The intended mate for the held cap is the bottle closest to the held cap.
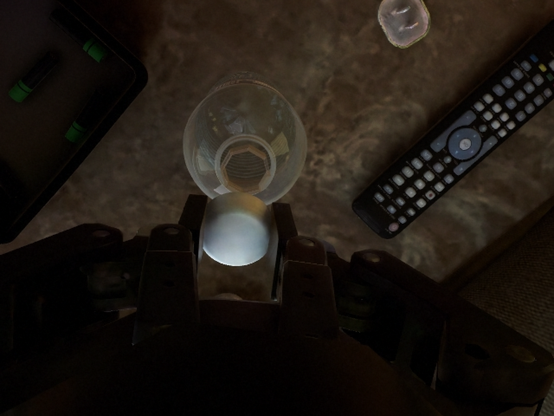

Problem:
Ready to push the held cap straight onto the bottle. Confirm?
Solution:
No. Swing the held cap's rear end 14.4° nearer to the camera, pivoting on its leading end. Shift the held cap 3 mm to the right and 11 mm nearer to the camera. Then push it straight on.

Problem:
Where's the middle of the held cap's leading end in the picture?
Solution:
(237, 222)

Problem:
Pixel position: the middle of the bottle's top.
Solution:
(245, 172)

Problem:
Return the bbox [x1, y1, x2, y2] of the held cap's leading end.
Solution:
[200, 191, 272, 250]

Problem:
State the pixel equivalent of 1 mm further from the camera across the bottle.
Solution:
2.3

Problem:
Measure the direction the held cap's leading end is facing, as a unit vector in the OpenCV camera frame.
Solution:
[-0.03, -0.54, 0.84]

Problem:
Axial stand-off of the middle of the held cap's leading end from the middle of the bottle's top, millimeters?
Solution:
Can't tell exactly when looking along the axis: roughly 23 to 46 mm. A look from the side would settle it.

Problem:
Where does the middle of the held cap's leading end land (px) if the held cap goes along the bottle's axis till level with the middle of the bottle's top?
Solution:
(238, 197)

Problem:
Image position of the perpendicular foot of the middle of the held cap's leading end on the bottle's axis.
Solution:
(245, 193)
